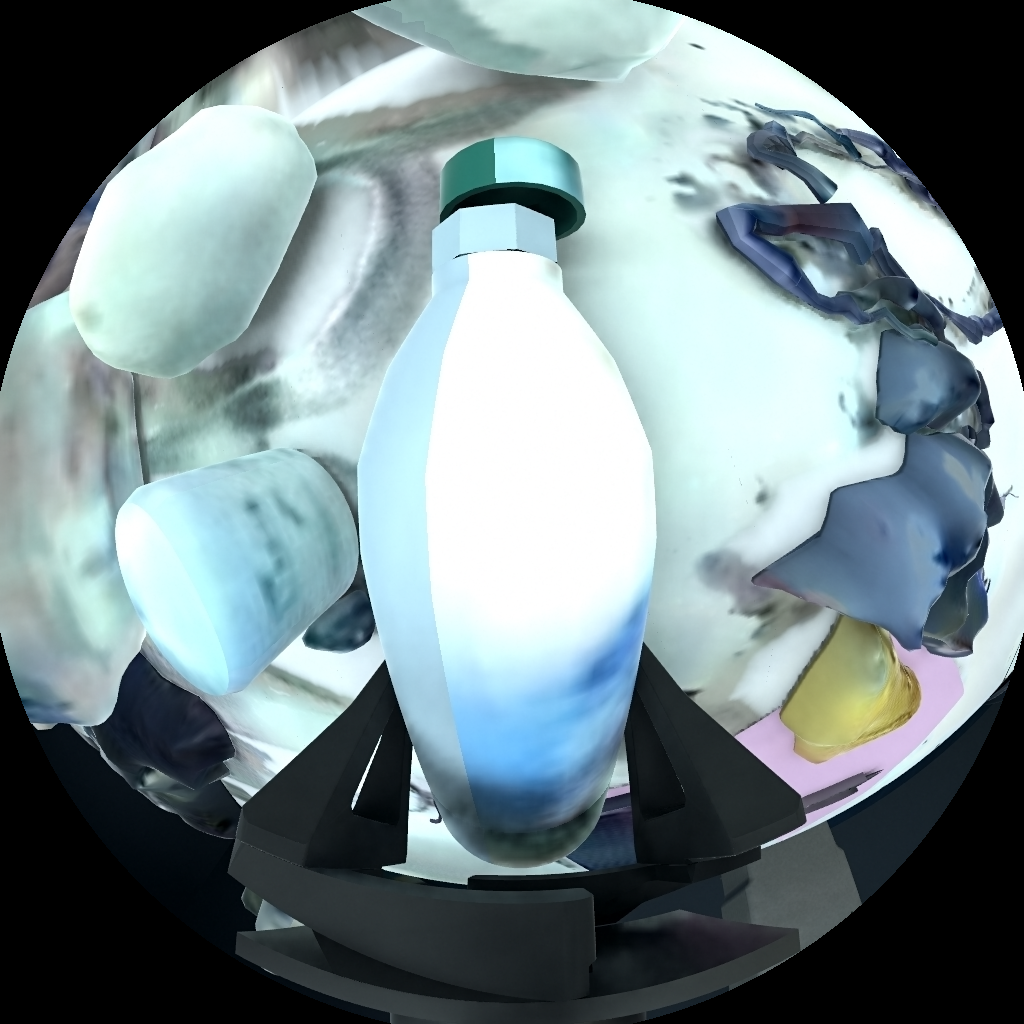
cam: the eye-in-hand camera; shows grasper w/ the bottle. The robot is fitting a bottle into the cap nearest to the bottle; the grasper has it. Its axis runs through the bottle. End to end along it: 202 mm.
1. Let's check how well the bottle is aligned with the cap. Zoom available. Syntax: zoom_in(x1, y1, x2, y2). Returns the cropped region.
zoom_in(190, 170, 700, 680)
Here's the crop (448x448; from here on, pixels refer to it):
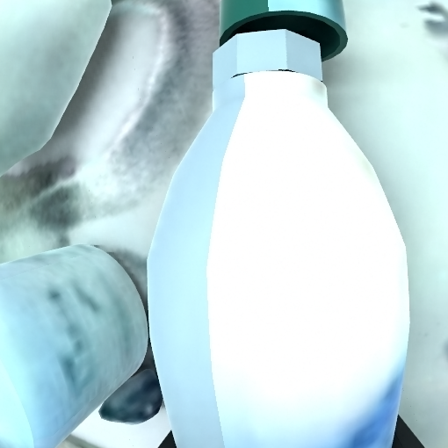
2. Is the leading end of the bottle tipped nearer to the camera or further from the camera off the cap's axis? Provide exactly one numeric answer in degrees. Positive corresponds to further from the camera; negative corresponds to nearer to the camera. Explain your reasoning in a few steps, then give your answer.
If it were straight, the bottle would be seen about 62° from end-on
It's seen about 62° from end-on
Its back end leans 62 - 62 = 0°
Final answer: 0
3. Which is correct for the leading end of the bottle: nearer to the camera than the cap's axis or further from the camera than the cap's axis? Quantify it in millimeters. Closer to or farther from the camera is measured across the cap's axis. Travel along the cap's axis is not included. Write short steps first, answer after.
Leading end at (267, 55), cap at (283, 43)
Gap along the axis ≈ 3.8 mm
Pushed straight in, it lands at (267, 43)
Its miss has a component of 0.6 px nearer to the camera
Scale that way ≈ 1.67 px/mm
Offset = 0.6 / 1.67 = 0.4 mm
Final answer: nearer, 0.4 mm
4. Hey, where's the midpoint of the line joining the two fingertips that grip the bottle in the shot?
(285, 419)
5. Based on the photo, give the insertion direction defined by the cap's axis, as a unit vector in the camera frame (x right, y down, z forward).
[-0.04, -0.96, -0.29]
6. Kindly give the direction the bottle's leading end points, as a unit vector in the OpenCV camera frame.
[-0.04, -0.96, -0.28]
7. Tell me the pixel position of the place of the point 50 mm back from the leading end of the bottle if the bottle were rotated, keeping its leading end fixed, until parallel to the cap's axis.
(275, 236)
